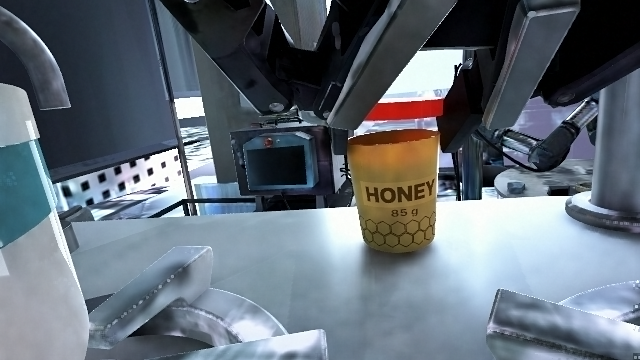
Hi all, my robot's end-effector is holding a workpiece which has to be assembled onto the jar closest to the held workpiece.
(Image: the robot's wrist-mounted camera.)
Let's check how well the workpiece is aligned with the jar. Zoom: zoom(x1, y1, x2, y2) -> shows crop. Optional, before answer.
zoom(260, 50, 450, 240)
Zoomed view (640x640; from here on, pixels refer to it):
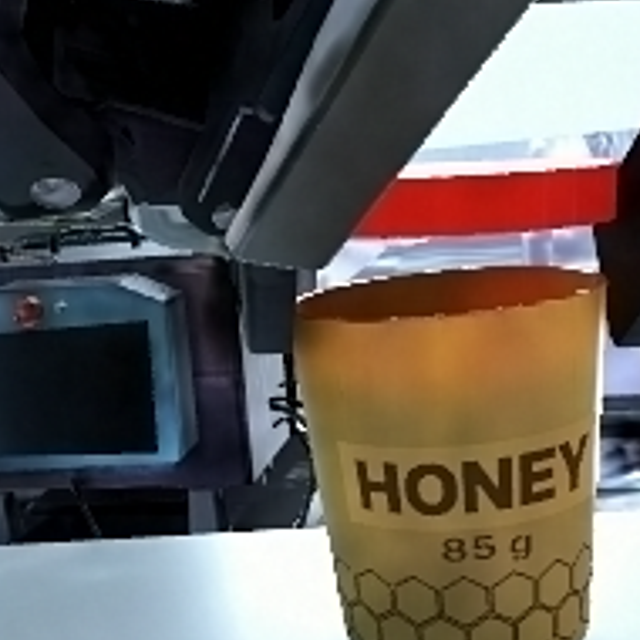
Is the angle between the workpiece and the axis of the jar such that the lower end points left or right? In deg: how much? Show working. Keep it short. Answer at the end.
Lower end at [438, 222]
10 mm back along its center line: [438, 152]
If it were straight, that would be at [434, 152]
The difference has a component of 4.2 px right
At about 7.06 px/mm, that's 4.2 / 7.06 = 0.6 mm
Its back end leans asin(0.6 / 10) = 3° that way, so its lower end points left
Answer: left, 3°
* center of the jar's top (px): [440, 289]
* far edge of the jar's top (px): [439, 268]
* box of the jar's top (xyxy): [283, 264, 607, 318]
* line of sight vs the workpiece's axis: 85°
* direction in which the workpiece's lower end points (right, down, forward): [0.05, 0.97, 0.25]
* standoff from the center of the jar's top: 8.8 mm
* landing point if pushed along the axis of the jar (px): [442, 281]
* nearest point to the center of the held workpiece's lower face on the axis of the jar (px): [436, 227]
